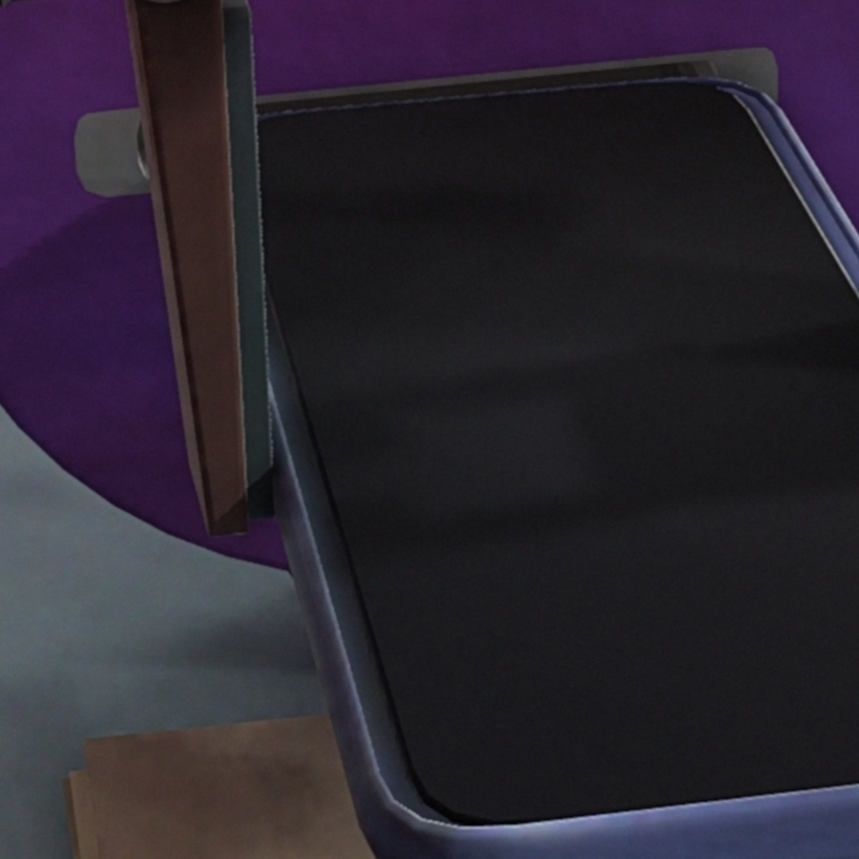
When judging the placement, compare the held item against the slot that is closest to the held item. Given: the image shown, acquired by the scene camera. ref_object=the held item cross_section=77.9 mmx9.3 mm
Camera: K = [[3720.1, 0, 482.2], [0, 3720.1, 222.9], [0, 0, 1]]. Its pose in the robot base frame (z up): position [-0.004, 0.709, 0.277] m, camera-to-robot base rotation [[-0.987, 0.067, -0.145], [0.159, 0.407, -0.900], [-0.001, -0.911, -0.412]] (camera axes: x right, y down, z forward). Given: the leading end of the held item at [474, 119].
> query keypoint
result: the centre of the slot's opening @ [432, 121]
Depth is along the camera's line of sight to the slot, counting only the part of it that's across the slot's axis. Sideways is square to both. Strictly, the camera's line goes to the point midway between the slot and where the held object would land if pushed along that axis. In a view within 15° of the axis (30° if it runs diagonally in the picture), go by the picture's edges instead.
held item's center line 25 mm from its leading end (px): [510, 202]
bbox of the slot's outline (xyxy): [138, 62, 718, 182]
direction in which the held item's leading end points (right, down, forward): [-0.19, -0.44, 0.88]
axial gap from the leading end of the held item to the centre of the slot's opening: 5.1 mm
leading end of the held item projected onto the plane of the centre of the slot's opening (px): [466, 105]
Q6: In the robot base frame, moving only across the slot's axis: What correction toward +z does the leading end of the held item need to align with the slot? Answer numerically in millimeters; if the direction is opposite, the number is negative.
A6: -2.0
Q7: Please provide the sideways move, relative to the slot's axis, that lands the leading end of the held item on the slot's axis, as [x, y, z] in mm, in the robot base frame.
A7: [4.7, 0.2, -2.0]
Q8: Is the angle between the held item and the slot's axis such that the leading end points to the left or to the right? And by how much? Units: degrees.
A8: 1° right
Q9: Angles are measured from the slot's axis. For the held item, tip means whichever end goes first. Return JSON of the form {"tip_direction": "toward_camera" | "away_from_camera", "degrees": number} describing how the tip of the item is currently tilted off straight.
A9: {"tip_direction": "toward_camera", "degrees": 2}
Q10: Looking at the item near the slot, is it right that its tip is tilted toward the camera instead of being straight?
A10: Yes
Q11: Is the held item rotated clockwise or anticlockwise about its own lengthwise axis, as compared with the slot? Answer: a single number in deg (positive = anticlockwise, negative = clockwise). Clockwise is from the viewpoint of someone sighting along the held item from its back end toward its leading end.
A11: -1
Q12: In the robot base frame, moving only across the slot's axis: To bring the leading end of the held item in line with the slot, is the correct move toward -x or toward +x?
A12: +x
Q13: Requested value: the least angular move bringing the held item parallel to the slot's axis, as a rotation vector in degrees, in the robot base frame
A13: [2, 0, 0]
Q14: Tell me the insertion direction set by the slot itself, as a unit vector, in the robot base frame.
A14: [0.03, -1.00, 0.00]
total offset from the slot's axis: 5.1 mm
